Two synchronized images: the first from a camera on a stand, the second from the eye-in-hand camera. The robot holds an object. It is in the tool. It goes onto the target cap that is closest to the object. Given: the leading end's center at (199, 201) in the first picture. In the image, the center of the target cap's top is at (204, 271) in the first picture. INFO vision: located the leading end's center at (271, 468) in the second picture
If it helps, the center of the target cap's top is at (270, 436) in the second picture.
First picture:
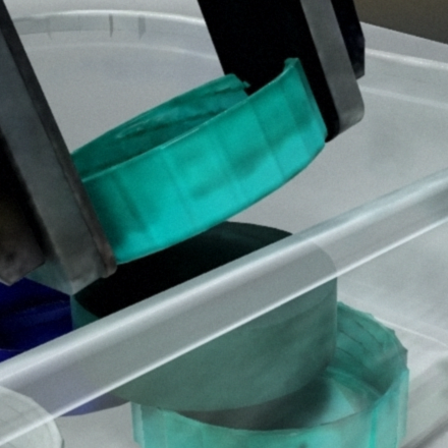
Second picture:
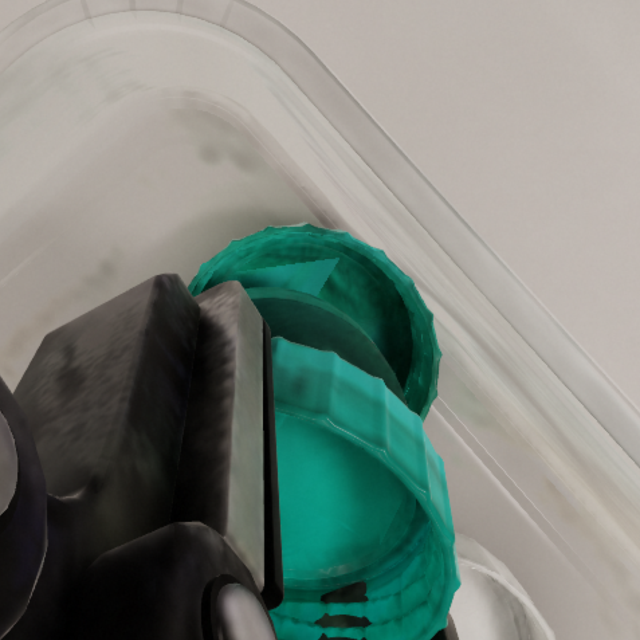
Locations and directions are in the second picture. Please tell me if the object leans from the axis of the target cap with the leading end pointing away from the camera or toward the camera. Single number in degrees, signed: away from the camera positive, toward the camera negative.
-24
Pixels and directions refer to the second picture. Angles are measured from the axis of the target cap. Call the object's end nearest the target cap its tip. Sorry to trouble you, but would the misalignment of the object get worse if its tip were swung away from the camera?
No
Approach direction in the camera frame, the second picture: [0.10, 0.01, 1.00]
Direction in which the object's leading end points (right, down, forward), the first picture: [0.42, 0.86, 0.28]
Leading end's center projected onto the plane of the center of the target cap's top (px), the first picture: (201, 271)
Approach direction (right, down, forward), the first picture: [0.00, 0.91, 0.41]
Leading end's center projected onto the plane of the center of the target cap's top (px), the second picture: (270, 439)
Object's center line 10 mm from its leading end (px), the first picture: (166, 136)
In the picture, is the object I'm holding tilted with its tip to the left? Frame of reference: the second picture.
No
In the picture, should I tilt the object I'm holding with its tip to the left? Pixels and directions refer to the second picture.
Yes
